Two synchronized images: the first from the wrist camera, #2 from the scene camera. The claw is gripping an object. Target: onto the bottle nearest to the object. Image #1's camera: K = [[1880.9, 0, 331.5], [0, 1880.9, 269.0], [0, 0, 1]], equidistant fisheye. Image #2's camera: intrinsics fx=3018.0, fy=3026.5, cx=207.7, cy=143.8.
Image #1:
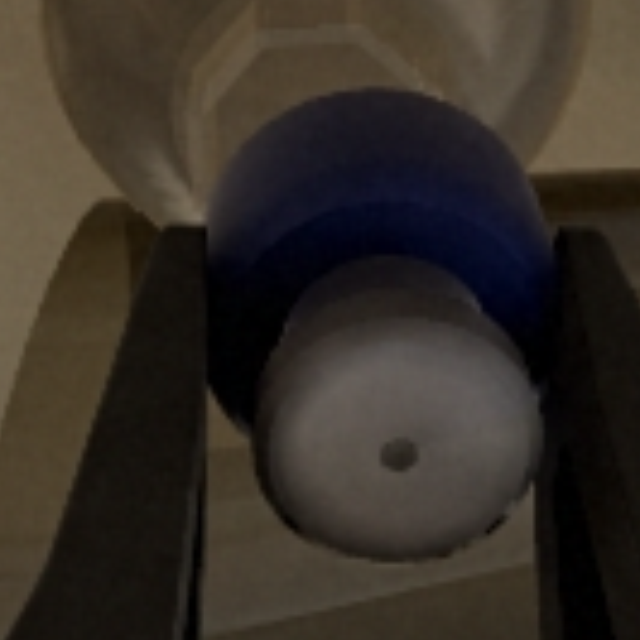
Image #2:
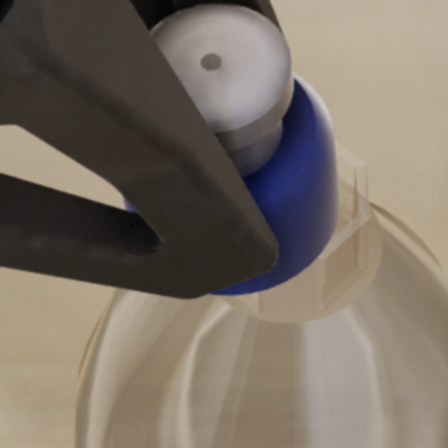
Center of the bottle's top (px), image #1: (317, 151)
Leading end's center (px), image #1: (372, 249)
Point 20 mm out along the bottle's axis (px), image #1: (318, 239)
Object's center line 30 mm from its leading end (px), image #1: (398, 455)
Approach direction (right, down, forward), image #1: [-0.01, -0.36, 0.93]
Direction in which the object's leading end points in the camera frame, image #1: [-0.04, -0.44, 0.90]
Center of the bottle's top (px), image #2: (289, 192)
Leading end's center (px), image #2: (233, 203)
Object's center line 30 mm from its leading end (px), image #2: (211, 62)
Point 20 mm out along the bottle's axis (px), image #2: (293, 97)
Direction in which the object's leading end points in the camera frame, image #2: [0.09, 0.56, 0.83]
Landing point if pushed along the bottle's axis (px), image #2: (233, 218)
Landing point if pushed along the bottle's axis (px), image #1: (370, 234)

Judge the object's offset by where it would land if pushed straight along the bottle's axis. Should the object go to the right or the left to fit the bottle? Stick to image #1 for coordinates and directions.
It should go to the left.

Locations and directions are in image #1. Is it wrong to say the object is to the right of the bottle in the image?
No

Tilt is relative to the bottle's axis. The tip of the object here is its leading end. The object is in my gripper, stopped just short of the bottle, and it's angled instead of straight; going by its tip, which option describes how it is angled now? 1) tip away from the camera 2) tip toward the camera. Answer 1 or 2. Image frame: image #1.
2

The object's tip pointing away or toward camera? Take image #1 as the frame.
toward

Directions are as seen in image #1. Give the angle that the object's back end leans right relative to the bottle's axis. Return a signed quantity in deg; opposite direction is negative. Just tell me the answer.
1

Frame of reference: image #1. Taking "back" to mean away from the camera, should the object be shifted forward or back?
forward

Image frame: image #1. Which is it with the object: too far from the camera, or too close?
Too far from the camera, 7.1 mm.

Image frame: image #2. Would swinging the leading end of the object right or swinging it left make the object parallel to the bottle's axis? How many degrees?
Left, 5°

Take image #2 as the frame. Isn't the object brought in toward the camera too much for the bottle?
Yes
